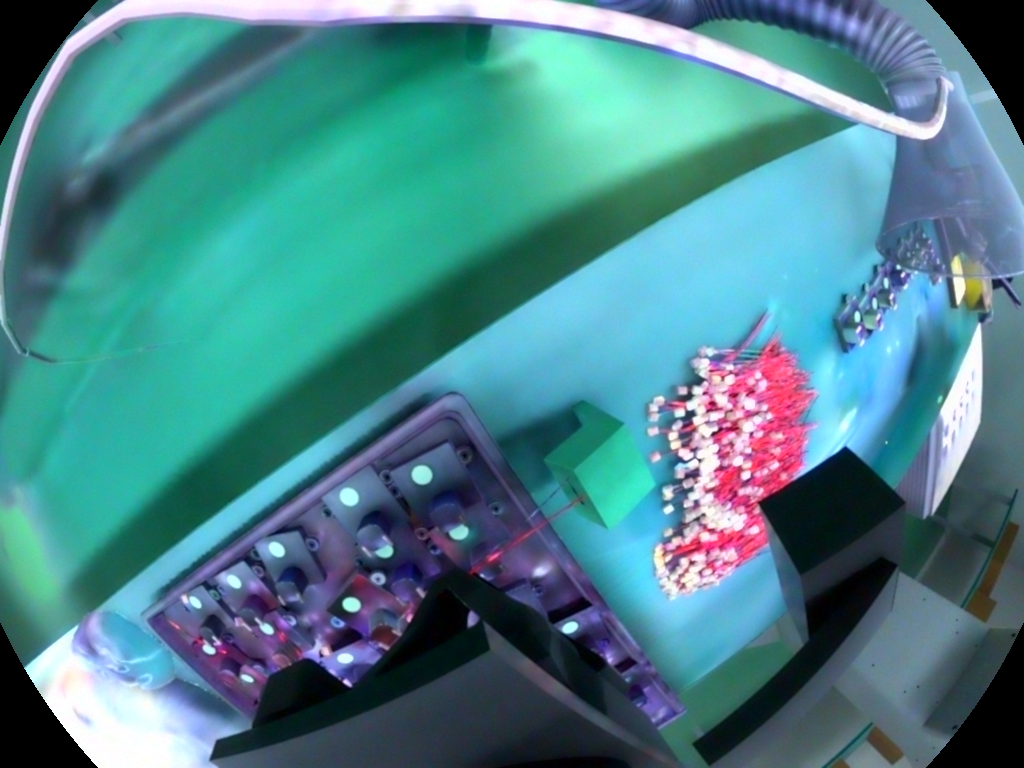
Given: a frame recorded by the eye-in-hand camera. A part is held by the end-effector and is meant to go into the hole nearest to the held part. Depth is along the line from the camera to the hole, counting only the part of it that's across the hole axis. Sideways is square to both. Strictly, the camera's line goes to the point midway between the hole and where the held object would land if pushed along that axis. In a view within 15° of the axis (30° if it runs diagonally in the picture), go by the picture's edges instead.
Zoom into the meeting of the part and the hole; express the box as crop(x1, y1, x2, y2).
crop(480, 420, 610, 550)
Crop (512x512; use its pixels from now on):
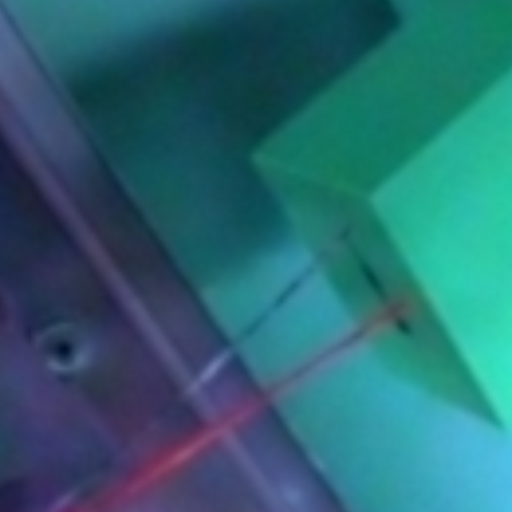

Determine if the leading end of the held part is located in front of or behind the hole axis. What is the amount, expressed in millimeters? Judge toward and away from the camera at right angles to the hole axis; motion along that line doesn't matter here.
in front, 8.4 mm

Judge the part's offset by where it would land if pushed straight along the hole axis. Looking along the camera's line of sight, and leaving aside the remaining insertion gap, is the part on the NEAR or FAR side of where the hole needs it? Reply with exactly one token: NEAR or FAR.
NEAR

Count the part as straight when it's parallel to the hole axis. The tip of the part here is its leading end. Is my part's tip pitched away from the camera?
No.

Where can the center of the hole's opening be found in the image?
(377, 287)

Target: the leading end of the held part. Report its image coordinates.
(380, 266)

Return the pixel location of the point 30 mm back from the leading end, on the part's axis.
(152, 448)

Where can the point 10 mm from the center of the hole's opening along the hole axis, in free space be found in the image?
(310, 346)

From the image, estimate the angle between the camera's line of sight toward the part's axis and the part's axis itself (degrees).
81.6 degrees

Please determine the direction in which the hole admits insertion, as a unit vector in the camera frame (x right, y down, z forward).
[0.77, -0.55, 0.33]

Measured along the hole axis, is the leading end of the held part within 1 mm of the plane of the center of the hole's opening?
yes

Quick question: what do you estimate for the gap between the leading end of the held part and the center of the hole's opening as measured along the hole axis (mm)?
0.7 mm

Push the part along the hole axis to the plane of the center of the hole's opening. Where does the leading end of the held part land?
(385, 261)

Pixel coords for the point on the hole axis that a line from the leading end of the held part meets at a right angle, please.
(372, 291)

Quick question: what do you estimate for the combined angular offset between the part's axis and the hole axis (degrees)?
8.9 degrees
